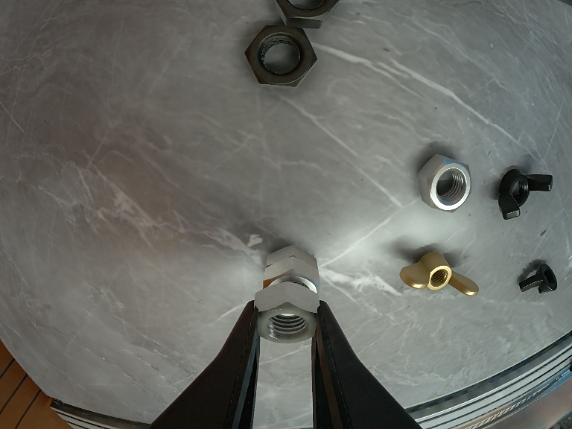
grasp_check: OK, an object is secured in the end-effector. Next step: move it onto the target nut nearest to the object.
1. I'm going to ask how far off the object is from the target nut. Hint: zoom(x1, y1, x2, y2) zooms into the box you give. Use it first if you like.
zoom(220, 230, 350, 360)
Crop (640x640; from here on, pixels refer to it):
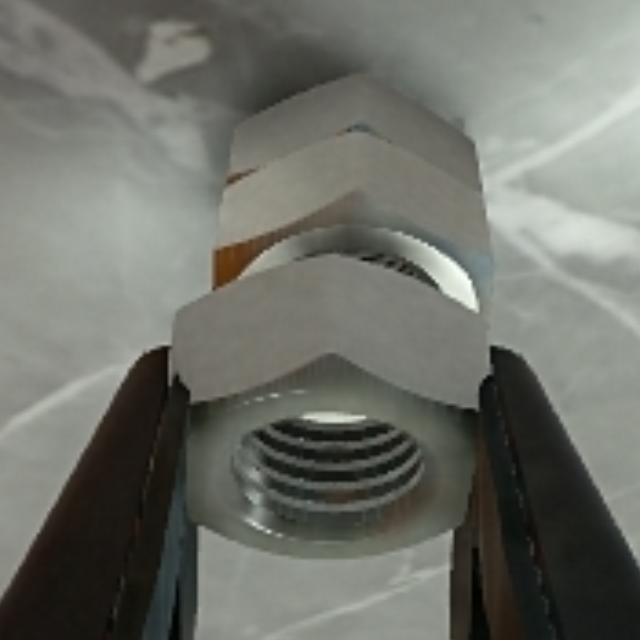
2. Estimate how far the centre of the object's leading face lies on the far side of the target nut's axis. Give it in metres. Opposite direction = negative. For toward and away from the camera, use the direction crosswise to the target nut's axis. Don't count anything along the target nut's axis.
-0.0025
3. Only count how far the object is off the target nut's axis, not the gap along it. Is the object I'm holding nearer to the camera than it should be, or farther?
It's nearer than it should be.
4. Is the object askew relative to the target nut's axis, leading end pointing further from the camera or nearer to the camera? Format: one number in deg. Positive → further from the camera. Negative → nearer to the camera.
-11
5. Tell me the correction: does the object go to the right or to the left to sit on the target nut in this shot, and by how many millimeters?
To the right, 1.7 millimeters
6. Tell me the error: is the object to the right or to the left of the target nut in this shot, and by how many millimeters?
To the left, 1.7 millimeters
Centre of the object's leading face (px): (328, 359)
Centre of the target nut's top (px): (350, 332)
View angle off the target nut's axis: 38 degrees
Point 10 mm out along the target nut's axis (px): (350, 410)
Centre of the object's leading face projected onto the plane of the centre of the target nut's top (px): (330, 308)
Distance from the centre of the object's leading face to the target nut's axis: 0.0030 m
